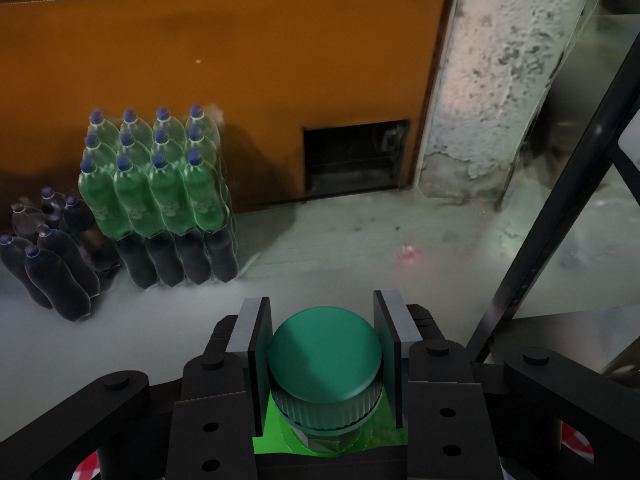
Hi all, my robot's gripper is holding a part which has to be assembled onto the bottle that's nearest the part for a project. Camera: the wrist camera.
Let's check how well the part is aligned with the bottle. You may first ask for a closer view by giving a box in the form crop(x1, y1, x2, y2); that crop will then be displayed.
crop(230, 250, 460, 480)
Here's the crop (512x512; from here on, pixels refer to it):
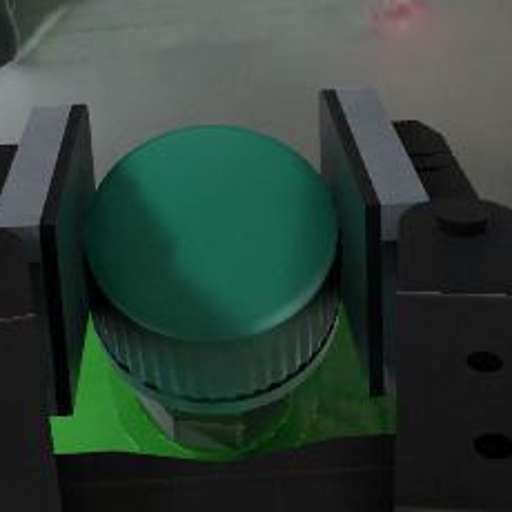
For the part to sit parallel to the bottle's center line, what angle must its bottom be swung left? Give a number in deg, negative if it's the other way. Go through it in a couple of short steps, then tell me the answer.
Bottom at (214, 295)
10 mm back along its center line: (212, 251)
If it were straight, that would be at (215, 263)
The difference has a component of 3.1 px left
At about 8.33 px/mm, that's 3.1 / 8.33 = 0.4 mm
Its top leans asin(0.4 / 10) = 2° that way, so its bottom points right
Answer: +2
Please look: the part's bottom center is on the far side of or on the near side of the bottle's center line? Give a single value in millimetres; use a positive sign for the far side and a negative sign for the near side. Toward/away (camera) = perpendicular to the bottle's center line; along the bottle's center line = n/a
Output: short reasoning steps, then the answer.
Bottom at (214, 295), bottle at (215, 338)
Gap along the axis ≈ 26.2 mm
Pushed straight on, it lands at (214, 363)
Its miss has a component of 25.2 px to the near side
Scale that way ≈ 6.83 px/mm
Offset = 25.2 / 6.83 = 3.7 mm
Answer: -3.7
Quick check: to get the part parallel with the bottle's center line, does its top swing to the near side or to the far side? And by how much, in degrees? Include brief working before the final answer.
If it were straight, the part would be seen about 21° from end-on
It's seen about 30° from end-on
Its top leans 30 - 21 = 9° to the far side, so its bottom points to the near side
Answer: 9° to the near side
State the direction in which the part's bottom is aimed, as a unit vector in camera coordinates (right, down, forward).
[0.04, 0.71, 0.70]
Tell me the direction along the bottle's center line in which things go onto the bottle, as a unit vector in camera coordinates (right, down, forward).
[0.01, 0.59, 0.81]
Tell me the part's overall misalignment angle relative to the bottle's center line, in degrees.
9
